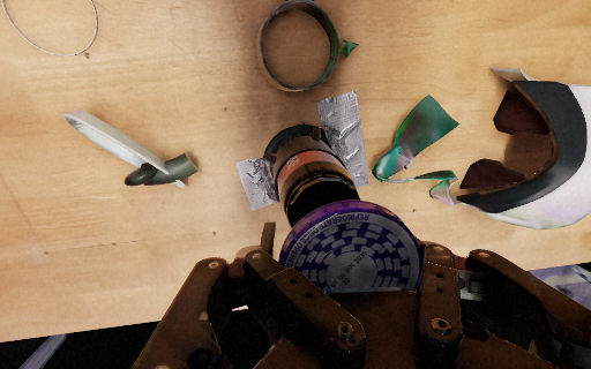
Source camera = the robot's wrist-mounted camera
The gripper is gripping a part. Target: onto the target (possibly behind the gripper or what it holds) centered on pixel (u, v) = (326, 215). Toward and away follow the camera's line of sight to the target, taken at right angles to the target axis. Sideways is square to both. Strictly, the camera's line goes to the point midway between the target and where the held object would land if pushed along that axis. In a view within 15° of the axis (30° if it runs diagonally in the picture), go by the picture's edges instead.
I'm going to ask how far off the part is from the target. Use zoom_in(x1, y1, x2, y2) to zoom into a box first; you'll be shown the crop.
zoom_in(160, 49, 480, 369)
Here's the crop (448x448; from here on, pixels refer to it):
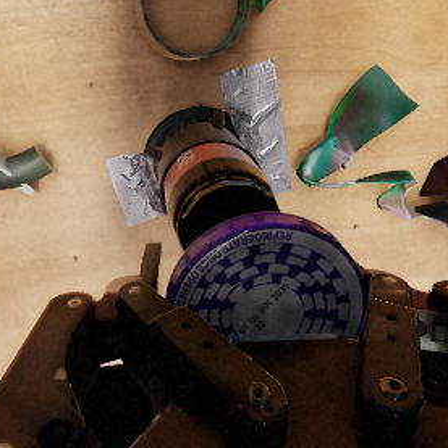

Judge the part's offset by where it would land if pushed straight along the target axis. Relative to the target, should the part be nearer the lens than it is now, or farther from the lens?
Farther

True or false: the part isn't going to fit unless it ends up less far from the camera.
False

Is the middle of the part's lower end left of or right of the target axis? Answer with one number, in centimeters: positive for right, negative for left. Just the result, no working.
-0.12

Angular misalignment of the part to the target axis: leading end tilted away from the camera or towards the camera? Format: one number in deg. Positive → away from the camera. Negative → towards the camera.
6

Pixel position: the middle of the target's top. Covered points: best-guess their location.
(233, 233)

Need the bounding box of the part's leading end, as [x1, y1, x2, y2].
[165, 211, 355, 378]

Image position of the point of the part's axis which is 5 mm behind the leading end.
(265, 310)

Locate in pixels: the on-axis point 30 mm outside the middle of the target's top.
(247, 262)

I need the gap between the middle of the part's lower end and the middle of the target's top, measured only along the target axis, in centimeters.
7.43

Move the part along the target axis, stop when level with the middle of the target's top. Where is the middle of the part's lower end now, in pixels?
(221, 211)
